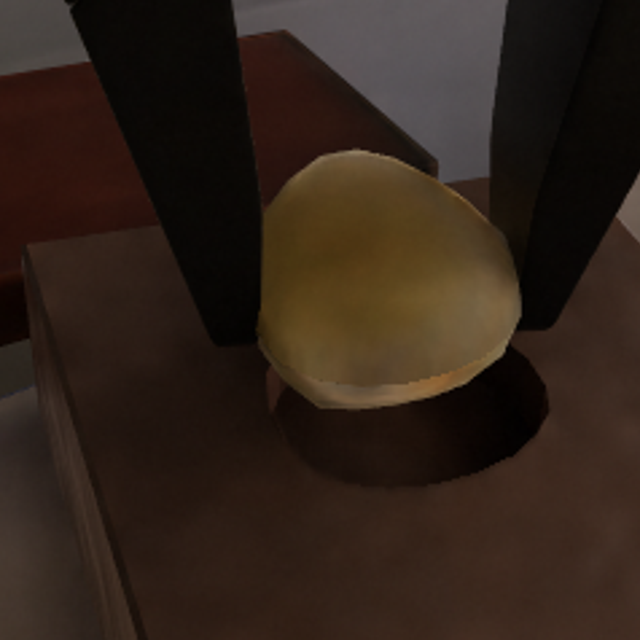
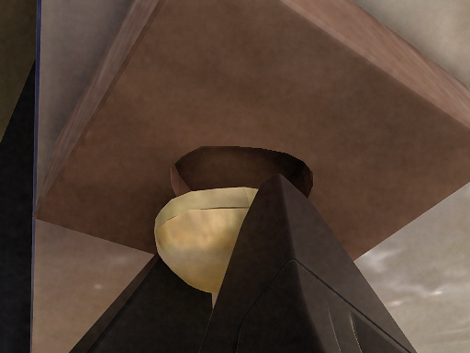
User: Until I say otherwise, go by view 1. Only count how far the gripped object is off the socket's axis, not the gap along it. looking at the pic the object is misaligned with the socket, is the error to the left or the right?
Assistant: to the left
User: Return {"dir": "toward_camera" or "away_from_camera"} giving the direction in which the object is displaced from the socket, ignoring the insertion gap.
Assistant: {"dir": "away_from_camera"}
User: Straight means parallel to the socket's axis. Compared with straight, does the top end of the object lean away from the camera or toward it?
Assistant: toward
